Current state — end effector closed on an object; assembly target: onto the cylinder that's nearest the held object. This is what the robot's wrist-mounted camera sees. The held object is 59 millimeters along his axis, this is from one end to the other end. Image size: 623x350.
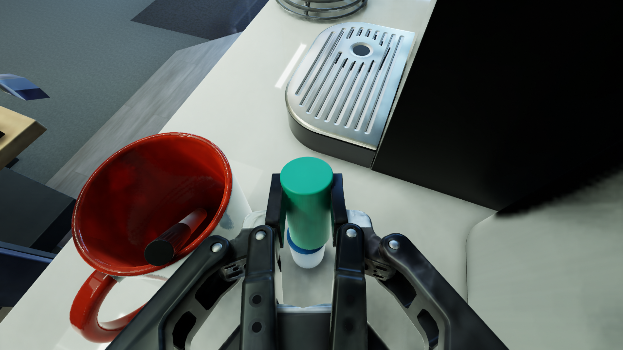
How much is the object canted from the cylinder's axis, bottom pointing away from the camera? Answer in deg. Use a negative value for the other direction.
-15

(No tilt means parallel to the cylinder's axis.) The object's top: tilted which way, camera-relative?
Away from the camera.

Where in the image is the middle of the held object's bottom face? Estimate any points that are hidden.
(310, 231)

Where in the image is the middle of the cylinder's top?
(306, 233)

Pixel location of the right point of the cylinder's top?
(327, 232)

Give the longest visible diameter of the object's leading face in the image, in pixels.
41

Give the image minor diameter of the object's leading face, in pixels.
36

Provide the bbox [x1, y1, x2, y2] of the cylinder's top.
[286, 214, 326, 254]

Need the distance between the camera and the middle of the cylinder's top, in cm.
19.1 cm

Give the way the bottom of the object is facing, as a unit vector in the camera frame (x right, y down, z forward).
[0.03, 0.69, 0.72]

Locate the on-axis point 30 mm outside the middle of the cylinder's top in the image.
(305, 219)

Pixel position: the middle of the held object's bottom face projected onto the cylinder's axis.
(306, 231)
